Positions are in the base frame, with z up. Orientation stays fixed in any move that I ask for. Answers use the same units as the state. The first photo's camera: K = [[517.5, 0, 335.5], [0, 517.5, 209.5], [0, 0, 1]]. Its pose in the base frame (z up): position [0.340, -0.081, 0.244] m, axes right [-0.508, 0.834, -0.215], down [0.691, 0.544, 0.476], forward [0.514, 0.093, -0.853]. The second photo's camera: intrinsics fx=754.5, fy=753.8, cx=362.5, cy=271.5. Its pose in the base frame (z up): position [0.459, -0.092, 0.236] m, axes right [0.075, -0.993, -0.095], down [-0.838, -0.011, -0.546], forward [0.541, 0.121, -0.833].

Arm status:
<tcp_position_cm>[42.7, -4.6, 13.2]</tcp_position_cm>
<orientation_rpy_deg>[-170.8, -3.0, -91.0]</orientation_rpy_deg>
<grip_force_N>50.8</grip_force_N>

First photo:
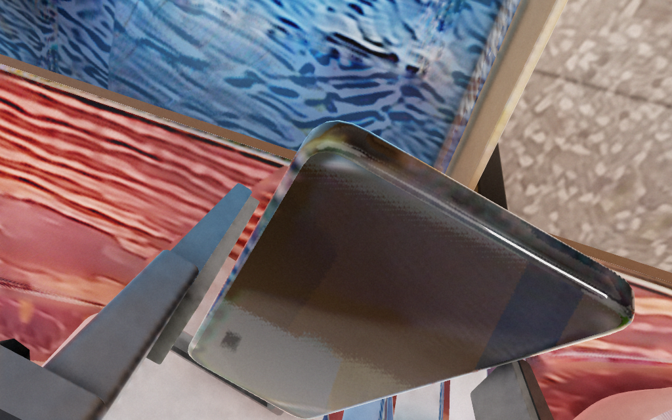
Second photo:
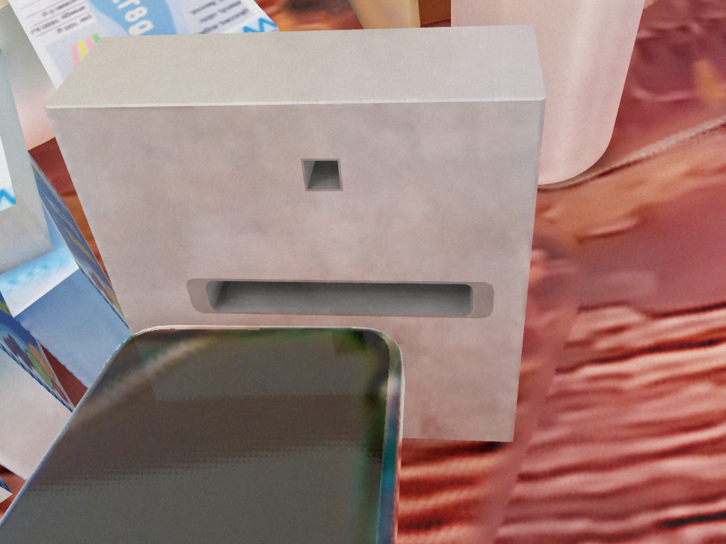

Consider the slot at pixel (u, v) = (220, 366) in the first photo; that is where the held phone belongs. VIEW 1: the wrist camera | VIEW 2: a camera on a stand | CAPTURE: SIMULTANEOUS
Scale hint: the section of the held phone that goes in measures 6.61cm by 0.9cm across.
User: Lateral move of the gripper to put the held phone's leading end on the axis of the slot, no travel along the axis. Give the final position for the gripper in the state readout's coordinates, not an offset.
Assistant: [42.5, -5.9, 12.4]
